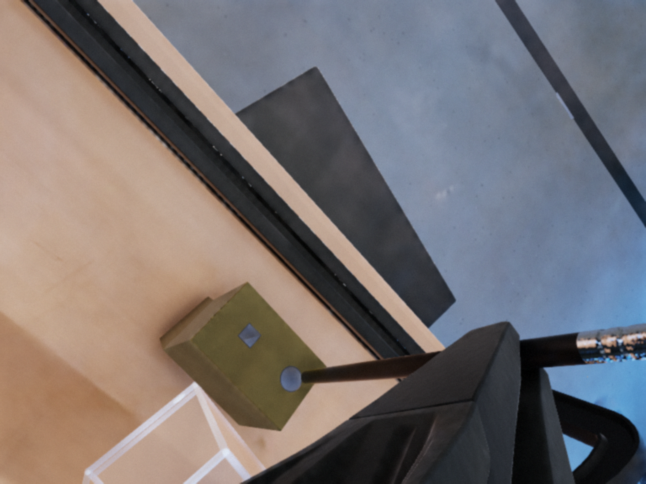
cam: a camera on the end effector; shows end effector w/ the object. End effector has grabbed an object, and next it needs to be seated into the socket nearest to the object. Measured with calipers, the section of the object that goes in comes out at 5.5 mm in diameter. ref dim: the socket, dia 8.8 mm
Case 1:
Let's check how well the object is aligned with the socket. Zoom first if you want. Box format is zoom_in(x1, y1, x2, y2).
zoom_in(250, 330, 350, 430)
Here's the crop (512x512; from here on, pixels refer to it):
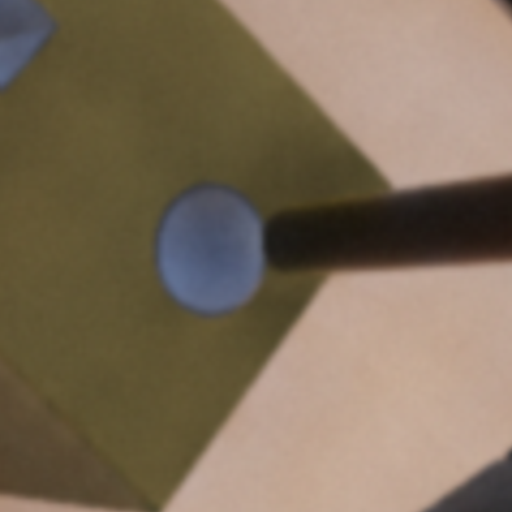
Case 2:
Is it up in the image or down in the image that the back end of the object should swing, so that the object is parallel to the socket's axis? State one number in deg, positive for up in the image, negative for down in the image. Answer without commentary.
-1
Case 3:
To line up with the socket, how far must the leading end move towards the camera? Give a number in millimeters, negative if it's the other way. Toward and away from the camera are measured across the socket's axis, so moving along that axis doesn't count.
1.7
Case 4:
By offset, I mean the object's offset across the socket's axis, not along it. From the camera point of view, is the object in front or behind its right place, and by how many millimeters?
Behind, 1.7 mm
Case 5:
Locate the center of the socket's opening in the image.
[211, 249]
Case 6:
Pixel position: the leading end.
[282, 242]
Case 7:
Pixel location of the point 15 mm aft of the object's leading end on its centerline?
[393, 230]
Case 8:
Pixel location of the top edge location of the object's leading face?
[280, 207]
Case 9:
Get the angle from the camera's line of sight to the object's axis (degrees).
30
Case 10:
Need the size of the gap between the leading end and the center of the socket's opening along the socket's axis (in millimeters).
7.8
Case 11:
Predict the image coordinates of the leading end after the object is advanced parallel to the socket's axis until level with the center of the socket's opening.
[231, 245]
